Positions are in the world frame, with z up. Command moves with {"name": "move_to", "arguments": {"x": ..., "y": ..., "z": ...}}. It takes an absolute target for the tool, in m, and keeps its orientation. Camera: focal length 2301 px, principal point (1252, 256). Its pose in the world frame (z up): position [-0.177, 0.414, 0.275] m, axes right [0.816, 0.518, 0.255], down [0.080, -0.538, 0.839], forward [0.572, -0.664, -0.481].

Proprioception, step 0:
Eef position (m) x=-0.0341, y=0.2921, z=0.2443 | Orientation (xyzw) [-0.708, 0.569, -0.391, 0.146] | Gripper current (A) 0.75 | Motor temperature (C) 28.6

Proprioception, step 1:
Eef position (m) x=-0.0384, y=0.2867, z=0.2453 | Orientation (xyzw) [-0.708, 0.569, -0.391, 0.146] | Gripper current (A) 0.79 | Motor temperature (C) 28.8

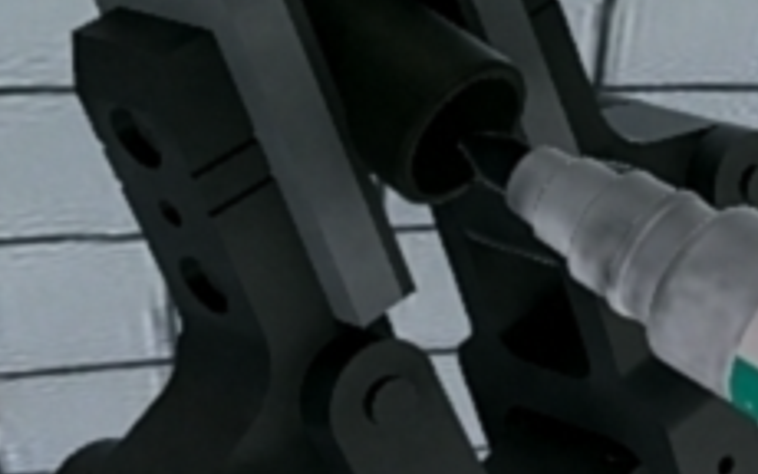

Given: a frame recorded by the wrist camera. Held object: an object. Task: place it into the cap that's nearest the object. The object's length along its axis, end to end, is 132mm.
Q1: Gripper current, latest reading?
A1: 0.79 A

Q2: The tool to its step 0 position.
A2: {"name": "move_to", "arguments": {"x": -0.0341, "y": 0.2921, "z": 0.2443}}

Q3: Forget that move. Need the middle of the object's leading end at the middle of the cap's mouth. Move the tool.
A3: {"name": "move_to", "arguments": {"x": -0.0377, "y": 0.2855, "z": 0.2442}}

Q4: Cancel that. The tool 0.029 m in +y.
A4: {"name": "move_to", "arguments": {"x": -0.0384, "y": 0.3157, "z": 0.2453}}
